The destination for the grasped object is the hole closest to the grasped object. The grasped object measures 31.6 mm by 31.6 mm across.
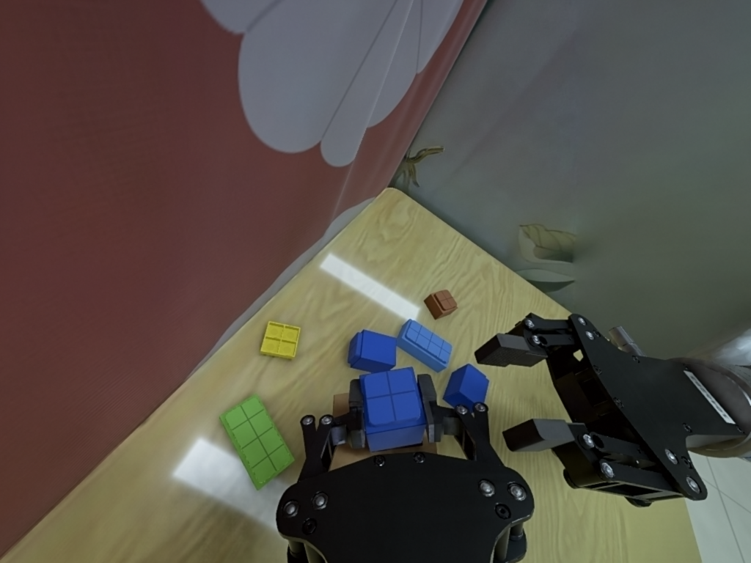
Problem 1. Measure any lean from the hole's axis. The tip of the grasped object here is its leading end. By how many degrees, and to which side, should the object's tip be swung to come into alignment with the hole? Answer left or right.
6 degrees, right
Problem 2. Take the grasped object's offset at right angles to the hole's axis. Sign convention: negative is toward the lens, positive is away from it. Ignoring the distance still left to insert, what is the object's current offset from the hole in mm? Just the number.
-4.2
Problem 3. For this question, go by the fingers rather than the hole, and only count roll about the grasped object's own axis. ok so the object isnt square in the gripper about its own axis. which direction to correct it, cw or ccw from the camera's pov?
cw
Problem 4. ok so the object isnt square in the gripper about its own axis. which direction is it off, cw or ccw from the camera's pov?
ccw
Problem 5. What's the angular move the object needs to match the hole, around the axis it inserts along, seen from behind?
5 degrees clockwise
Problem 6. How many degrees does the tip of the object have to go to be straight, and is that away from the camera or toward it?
9°, toward the camera
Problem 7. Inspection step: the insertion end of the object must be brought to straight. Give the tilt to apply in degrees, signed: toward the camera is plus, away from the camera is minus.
9°
